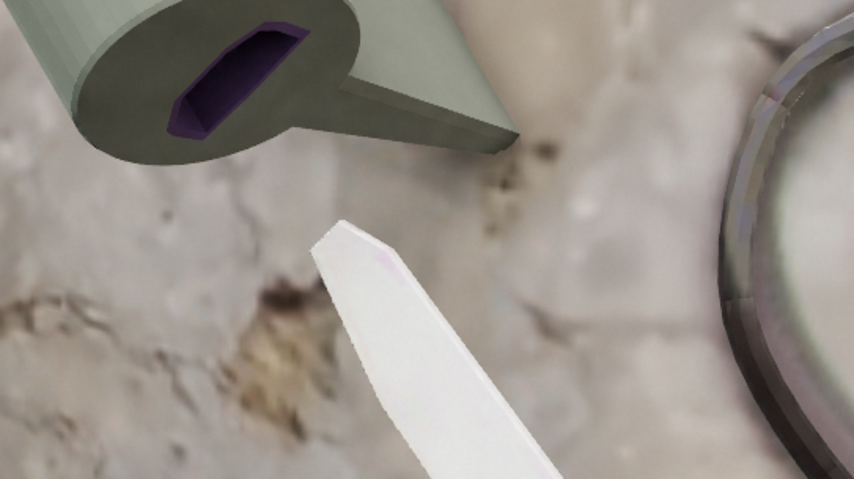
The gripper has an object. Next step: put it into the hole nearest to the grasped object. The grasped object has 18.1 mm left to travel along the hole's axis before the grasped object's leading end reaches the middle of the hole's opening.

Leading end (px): x=326, y=234
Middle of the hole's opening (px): x=229, y=82
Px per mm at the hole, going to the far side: 4.6
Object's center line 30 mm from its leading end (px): x=451, y=415
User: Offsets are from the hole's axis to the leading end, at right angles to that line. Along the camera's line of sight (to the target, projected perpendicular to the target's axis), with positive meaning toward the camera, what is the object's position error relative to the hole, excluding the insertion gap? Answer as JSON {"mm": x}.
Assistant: {"mm": -11.8}
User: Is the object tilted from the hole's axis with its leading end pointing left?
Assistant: Yes
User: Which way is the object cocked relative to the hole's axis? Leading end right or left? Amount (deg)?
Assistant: Left, 4 degrees
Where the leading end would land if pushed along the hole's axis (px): x=260, y=121
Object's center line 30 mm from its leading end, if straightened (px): x=437, y=423
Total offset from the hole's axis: 11.8 mm
